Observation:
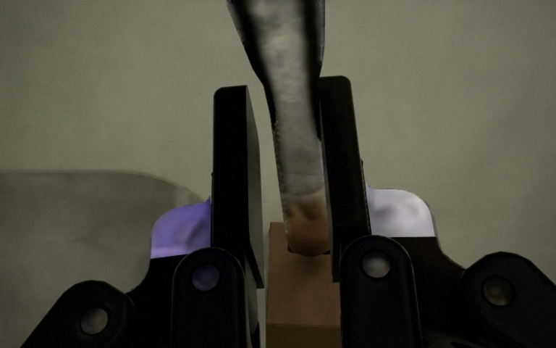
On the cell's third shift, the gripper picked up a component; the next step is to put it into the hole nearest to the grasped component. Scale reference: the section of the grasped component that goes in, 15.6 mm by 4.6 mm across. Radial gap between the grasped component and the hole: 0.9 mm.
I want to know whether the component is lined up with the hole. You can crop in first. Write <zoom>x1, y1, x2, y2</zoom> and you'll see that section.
<zoom>210, 70, 440, 300</zoom>
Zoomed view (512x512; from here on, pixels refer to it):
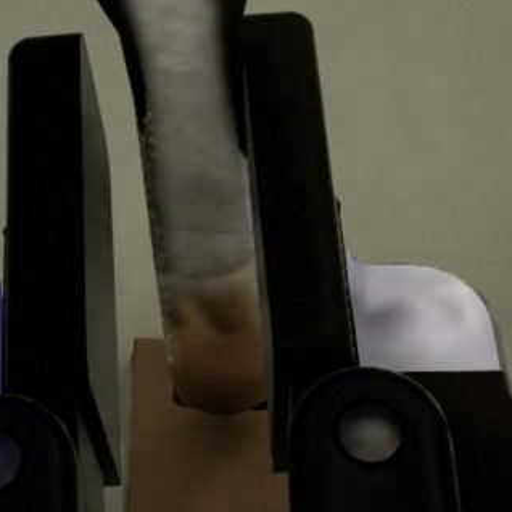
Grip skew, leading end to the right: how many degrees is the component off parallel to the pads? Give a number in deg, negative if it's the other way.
0
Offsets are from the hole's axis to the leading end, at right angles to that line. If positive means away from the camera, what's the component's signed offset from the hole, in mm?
-4.5 mm
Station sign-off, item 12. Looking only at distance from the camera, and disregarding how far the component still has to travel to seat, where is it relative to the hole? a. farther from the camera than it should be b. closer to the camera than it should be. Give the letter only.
b
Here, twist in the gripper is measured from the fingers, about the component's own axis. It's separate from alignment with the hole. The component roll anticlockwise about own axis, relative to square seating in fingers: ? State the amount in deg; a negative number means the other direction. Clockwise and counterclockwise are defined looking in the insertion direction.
2
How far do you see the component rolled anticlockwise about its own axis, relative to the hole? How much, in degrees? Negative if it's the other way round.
5
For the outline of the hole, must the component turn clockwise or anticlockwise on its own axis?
Clockwise
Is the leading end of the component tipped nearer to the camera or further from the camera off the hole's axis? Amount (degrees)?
Further, 14 degrees
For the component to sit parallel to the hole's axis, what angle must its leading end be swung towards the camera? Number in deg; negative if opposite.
14
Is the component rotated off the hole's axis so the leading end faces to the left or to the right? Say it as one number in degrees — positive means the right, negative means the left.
4
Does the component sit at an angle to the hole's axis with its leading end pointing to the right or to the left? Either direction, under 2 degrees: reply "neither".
Right
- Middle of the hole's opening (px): (226, 392)
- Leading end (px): (228, 405)
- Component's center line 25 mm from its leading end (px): (221, 350)
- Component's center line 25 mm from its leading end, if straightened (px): (238, 314)
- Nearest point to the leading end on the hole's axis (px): (228, 380)
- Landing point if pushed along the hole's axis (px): (227, 417)
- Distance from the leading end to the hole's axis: 4.6 mm
